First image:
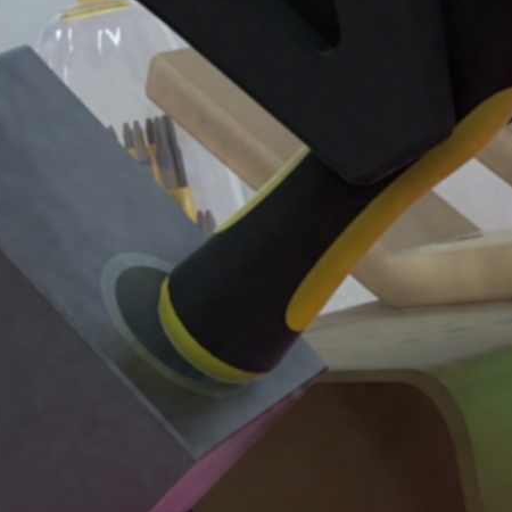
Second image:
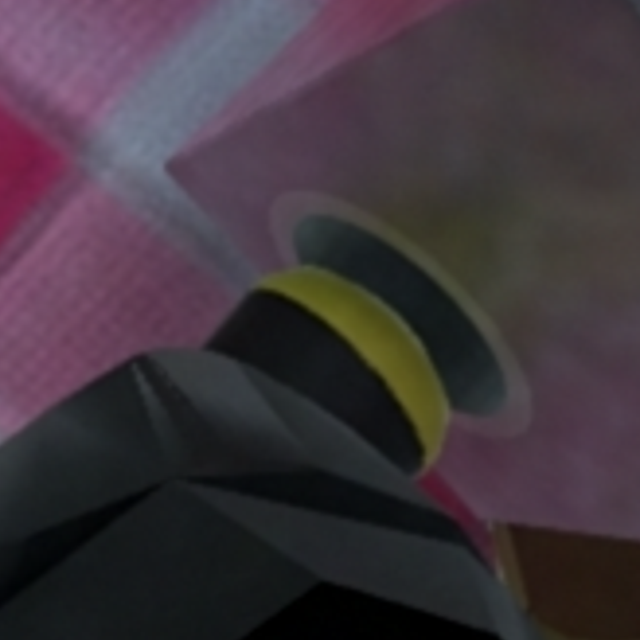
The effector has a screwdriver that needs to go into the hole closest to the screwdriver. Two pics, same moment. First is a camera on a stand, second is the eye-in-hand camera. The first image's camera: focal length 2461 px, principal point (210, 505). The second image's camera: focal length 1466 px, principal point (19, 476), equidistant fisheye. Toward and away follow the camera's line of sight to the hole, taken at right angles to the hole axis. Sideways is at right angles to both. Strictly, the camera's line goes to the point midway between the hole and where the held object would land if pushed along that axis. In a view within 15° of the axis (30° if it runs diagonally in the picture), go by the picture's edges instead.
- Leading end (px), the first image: (203, 341)
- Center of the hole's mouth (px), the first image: (177, 323)
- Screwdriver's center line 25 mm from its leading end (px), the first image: (318, 217)
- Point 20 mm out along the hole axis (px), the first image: (270, 222)
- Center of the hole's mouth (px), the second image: (397, 318)
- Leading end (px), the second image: (381, 337)
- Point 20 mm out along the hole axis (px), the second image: (209, 521)
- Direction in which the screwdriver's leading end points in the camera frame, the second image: [0.73, -0.67, 0.11]
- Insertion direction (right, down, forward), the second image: [0.69, -0.71, 0.11]
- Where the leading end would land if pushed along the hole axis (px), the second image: (385, 333)
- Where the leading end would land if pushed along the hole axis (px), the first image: (201, 342)

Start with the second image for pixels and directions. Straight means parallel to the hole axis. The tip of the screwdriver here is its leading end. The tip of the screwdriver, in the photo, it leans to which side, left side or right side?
right

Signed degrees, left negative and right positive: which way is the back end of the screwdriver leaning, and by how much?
-3°

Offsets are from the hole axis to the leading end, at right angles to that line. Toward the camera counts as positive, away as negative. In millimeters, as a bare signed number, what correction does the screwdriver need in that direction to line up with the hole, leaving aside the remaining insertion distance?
4.0

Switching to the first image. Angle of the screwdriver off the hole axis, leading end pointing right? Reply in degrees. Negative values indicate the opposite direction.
0

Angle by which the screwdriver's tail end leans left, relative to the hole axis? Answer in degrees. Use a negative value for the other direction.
0
